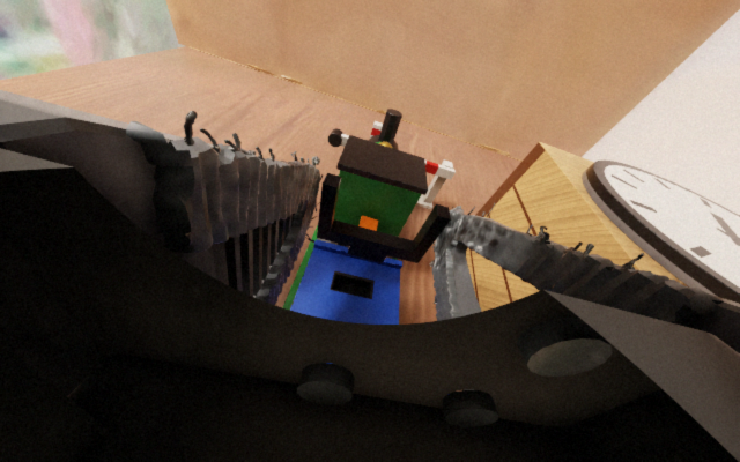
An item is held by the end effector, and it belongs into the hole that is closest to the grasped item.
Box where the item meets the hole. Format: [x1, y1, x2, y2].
[260, 140, 440, 320]
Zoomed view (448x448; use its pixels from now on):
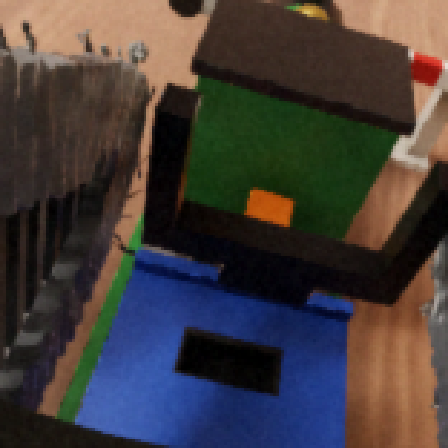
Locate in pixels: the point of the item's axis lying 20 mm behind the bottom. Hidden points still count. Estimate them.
[284, 228]
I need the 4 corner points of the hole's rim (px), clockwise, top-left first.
[188, 330], [278, 352], [274, 391], [178, 369]
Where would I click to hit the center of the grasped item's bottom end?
[261, 286]
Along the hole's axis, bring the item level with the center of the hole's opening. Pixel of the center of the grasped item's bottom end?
[247, 320]
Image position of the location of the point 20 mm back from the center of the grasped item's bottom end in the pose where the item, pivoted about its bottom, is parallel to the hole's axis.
[285, 229]
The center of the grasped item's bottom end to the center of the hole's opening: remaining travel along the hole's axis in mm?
14.6 mm
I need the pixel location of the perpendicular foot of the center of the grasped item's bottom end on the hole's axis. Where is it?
[244, 328]
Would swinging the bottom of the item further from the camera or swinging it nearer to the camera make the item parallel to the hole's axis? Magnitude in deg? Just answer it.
0°
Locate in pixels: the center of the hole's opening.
[230, 360]
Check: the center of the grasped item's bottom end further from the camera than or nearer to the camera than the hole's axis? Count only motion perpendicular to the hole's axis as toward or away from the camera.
Further
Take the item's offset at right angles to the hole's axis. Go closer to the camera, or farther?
Closer.
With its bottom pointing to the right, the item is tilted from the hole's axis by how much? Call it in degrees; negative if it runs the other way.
1
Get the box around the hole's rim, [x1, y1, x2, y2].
[178, 330, 278, 391]
